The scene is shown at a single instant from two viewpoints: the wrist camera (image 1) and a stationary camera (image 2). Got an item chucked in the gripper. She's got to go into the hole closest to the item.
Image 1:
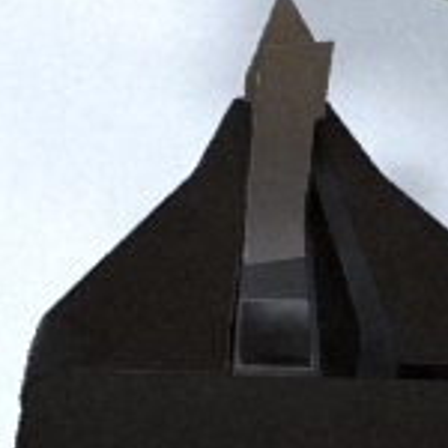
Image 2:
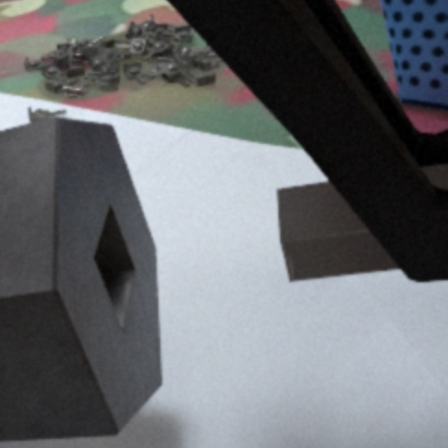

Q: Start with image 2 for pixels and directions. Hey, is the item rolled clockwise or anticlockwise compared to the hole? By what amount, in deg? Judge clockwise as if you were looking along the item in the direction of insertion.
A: 12° anticlockwise

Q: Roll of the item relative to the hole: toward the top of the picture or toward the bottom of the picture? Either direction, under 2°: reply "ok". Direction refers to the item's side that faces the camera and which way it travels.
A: down

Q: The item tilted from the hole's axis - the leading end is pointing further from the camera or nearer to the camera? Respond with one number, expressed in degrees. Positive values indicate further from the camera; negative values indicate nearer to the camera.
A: -1

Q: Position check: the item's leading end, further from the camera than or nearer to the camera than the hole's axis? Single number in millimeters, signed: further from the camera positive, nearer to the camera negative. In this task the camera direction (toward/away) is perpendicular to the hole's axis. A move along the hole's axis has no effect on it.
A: 5

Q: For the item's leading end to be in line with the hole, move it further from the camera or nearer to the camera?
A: nearer
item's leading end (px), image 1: (270, 240)
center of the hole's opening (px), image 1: (280, 333)
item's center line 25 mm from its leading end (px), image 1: (279, 147)
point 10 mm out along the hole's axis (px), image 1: (284, 305)
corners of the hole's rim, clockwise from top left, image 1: (240, 300), (318, 303), (322, 367), (239, 365)
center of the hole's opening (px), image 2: (116, 264)
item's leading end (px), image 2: (282, 235)
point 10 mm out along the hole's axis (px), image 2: (171, 255)
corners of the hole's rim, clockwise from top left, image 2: (110, 202), (135, 269), (122, 328), (93, 258)
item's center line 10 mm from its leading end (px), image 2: (347, 226)
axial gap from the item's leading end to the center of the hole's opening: 28 mm
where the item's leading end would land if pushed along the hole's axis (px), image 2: (122, 260)
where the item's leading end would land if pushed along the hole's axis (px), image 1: (261, 324)
